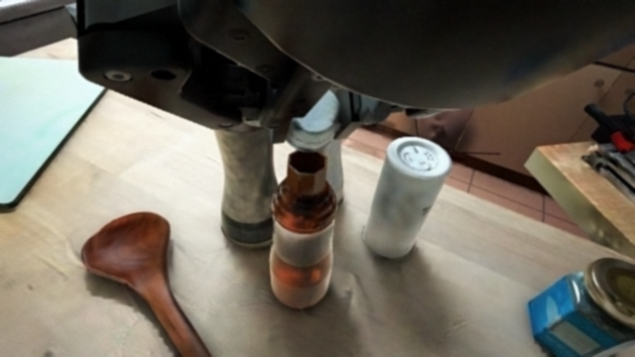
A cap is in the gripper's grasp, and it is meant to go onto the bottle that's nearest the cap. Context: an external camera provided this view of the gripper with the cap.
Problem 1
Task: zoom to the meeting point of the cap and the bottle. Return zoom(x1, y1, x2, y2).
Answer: zoom(220, 50, 360, 190)
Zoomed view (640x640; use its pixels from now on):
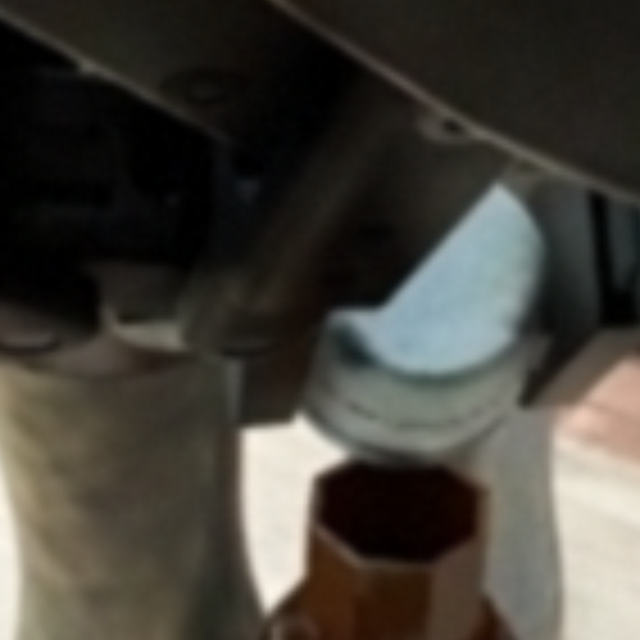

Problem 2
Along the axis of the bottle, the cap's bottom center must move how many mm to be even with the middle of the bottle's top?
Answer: 21 mm

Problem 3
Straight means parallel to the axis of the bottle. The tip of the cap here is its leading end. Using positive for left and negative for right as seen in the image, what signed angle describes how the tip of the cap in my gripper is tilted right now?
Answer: 6°

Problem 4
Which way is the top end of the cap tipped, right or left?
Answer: It's tipped right.

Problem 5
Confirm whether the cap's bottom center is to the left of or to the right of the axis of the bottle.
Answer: Left

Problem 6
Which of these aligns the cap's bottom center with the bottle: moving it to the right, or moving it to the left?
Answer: Right

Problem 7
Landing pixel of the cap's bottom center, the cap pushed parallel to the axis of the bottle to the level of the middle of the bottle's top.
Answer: (393, 484)

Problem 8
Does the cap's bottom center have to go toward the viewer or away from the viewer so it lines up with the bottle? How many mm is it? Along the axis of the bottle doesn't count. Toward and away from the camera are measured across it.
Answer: 4 mm toward

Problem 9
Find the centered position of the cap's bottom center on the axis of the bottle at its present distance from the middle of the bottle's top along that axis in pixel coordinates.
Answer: (408, 377)

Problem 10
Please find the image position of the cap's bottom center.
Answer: (402, 354)

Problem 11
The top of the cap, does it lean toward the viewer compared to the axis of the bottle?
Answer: Yes

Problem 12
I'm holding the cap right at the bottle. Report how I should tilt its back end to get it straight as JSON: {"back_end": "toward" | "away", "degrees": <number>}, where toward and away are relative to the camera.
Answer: {"back_end": "away", "degrees": 26}

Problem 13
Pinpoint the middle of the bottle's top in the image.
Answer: (399, 507)
